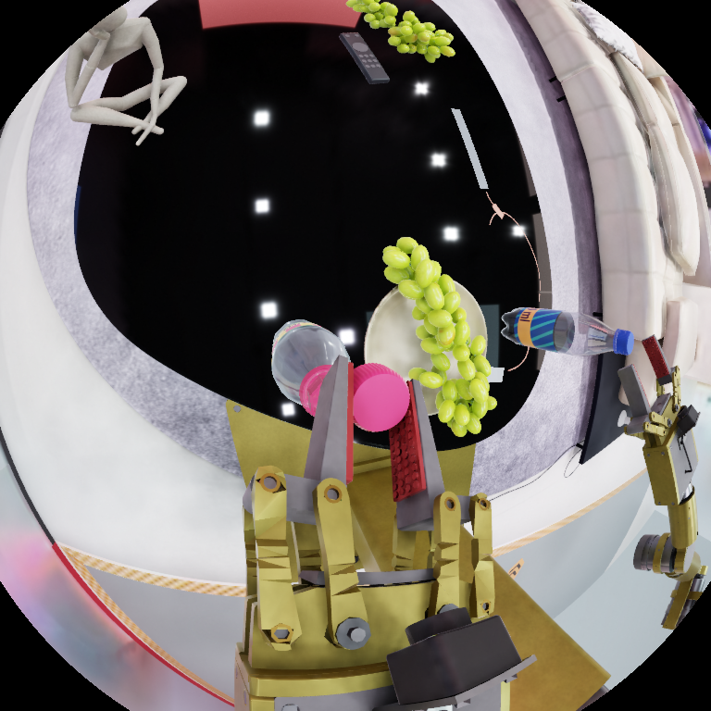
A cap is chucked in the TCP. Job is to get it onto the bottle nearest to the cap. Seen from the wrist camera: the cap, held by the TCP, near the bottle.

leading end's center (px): (370, 392)
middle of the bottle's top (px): (333, 402)
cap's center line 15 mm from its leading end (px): (381, 402)
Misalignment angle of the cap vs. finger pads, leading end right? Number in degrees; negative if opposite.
-0.1
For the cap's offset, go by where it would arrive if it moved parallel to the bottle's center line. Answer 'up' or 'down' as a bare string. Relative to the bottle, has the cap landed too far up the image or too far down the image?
up
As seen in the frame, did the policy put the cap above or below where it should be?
Above
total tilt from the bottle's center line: 0.4 degrees
